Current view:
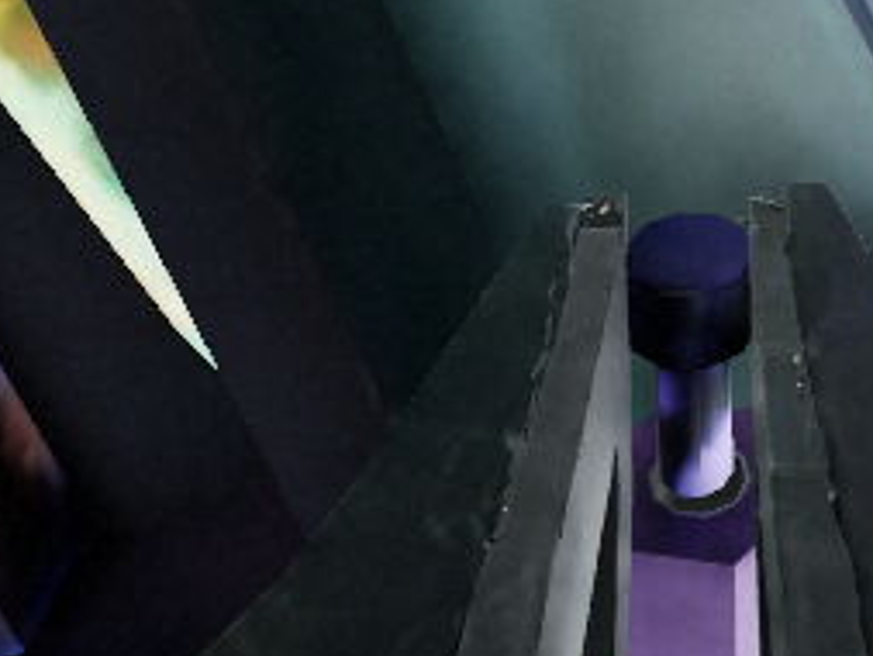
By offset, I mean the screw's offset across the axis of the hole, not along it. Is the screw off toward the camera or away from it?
toward
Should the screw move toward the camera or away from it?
away
